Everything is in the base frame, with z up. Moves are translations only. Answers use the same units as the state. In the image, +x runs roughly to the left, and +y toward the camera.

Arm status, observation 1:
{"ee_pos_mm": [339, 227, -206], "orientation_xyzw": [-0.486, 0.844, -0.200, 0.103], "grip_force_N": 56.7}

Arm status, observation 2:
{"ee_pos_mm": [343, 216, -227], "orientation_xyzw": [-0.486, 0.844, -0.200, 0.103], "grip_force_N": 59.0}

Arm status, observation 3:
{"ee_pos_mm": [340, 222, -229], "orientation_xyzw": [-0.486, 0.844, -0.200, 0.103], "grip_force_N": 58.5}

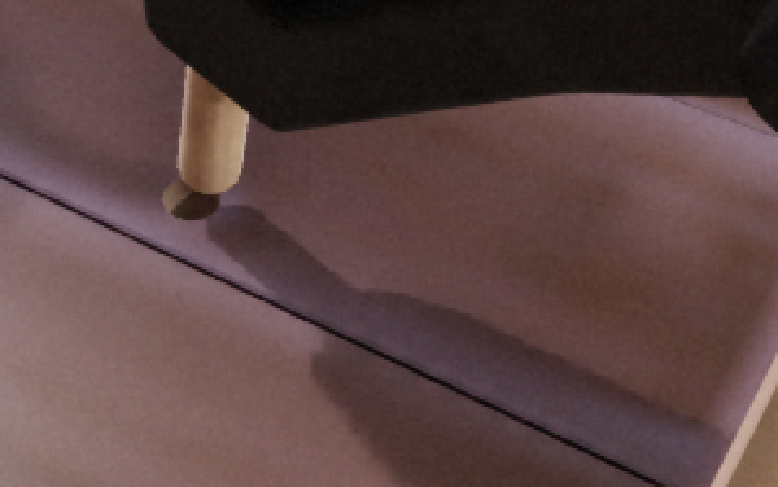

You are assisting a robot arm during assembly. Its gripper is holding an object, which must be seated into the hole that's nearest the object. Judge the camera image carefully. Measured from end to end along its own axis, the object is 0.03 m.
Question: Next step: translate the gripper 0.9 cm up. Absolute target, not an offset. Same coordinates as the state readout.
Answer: [340, 222, -220]
